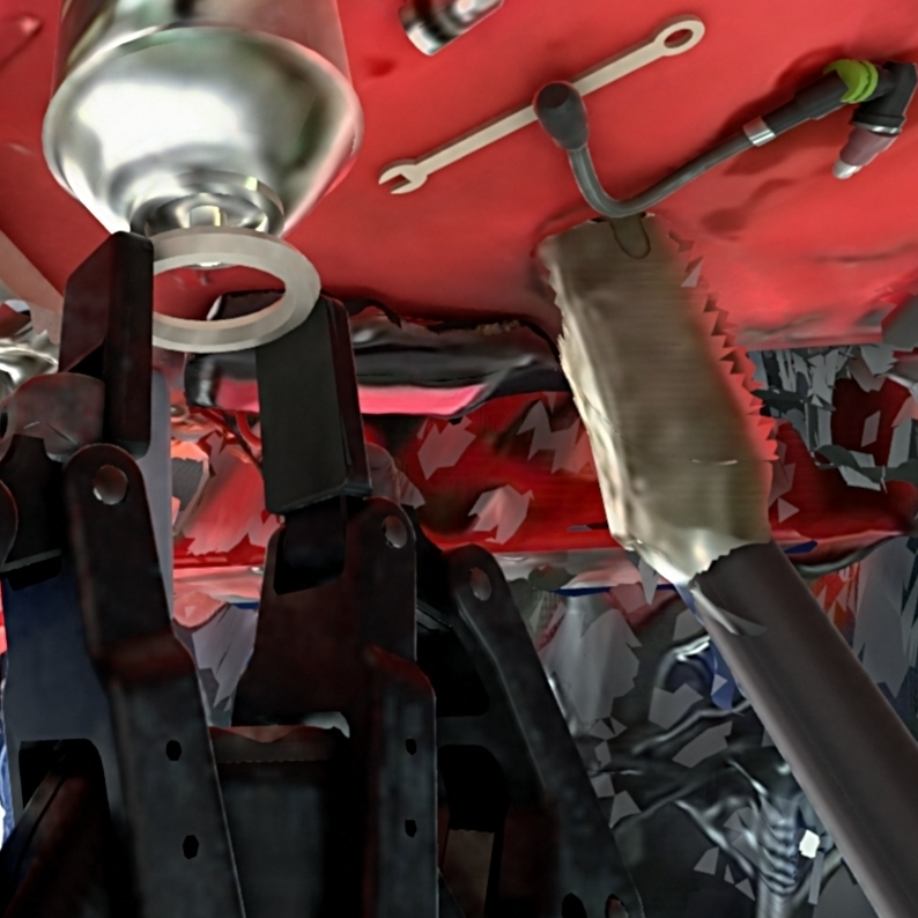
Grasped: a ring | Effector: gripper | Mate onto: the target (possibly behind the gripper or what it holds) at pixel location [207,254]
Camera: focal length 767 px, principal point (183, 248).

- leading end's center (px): (209, 282)
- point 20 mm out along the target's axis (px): (212, 351)
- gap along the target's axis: 4 mm
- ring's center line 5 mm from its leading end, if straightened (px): (210, 305)
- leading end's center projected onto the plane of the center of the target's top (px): (208, 265)

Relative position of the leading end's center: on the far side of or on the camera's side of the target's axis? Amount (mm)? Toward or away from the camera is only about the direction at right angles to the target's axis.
far side, 4 mm
